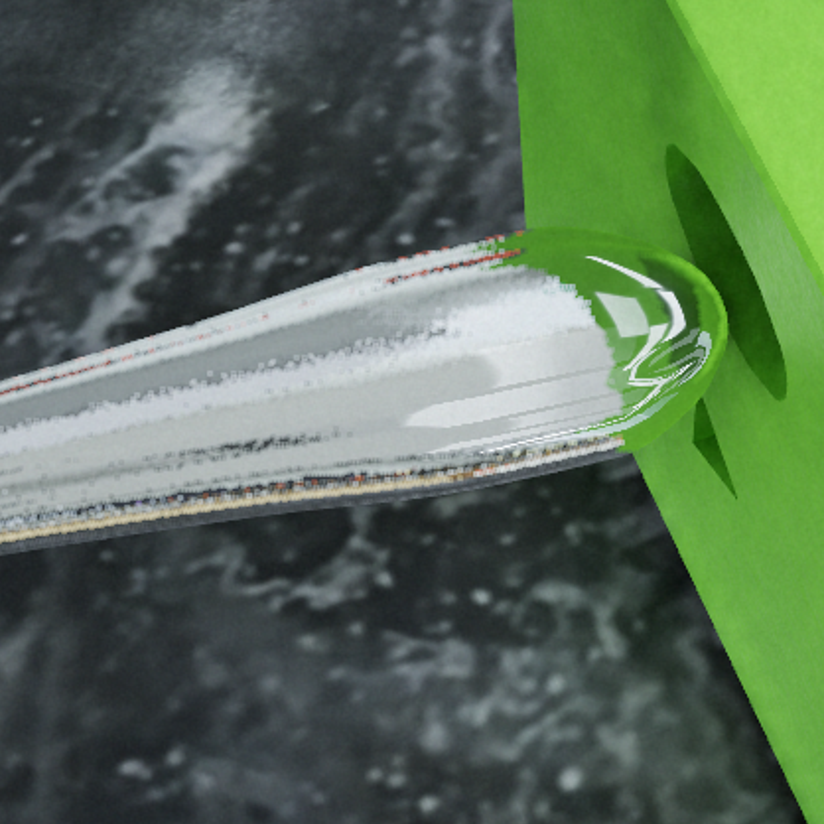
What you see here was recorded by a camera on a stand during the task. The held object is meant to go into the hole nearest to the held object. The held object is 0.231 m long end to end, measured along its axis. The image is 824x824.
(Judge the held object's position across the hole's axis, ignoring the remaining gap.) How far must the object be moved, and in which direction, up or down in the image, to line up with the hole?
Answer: 3 mm up

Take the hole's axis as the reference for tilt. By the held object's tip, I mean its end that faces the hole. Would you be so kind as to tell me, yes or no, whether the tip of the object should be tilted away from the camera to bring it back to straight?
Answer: No

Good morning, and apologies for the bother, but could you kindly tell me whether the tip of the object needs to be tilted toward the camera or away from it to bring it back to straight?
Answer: Toward

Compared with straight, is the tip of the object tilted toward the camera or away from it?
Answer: The tip is tilted 9° away from the camera.

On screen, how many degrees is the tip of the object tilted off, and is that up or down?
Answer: 6°, down

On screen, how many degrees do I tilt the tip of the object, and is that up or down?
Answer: 6°, up

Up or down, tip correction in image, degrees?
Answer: Up 6°

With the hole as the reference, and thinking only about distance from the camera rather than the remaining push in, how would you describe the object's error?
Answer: Further from the camera than the target
